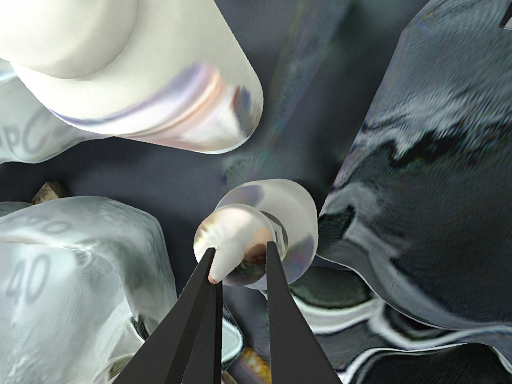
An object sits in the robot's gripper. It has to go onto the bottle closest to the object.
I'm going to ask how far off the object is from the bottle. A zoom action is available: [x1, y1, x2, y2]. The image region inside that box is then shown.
[180, 170, 330, 320]
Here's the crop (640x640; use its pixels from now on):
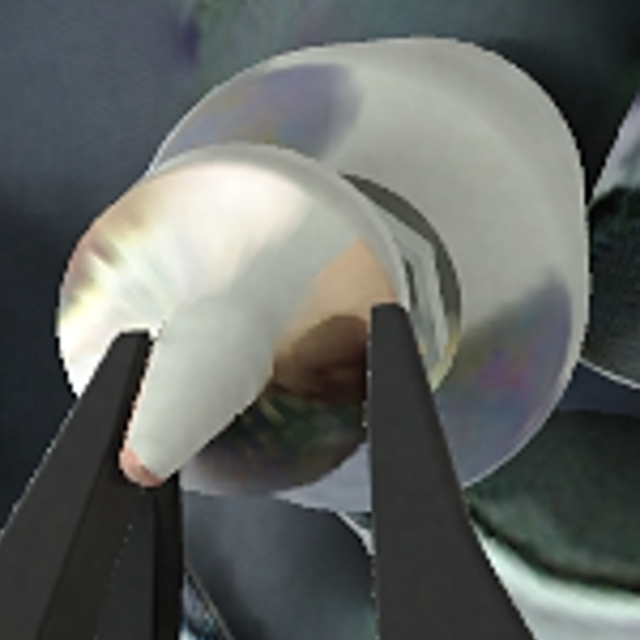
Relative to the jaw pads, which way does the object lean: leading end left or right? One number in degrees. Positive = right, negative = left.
5
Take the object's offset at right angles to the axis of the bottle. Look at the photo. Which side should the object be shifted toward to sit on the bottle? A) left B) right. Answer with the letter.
B
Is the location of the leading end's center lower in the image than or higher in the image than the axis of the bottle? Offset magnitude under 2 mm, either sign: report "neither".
higher
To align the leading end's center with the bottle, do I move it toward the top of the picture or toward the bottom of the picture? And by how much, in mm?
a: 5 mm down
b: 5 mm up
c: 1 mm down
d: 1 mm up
a
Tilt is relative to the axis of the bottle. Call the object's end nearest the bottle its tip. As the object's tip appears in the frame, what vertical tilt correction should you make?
Tip tilted down
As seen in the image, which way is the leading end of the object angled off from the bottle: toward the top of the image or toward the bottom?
top
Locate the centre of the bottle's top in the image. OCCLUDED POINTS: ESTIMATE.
(310, 326)
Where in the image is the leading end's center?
(250, 296)
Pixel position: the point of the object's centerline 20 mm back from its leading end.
(206, 365)
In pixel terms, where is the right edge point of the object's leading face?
(410, 301)
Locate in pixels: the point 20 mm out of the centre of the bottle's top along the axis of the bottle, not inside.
(276, 368)
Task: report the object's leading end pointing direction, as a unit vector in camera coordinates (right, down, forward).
[0.17, -0.21, 0.96]
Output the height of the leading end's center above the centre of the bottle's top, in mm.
6
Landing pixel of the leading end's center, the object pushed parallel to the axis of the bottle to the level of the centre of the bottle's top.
(261, 286)
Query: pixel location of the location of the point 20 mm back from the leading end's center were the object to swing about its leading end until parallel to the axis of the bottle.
(206, 336)
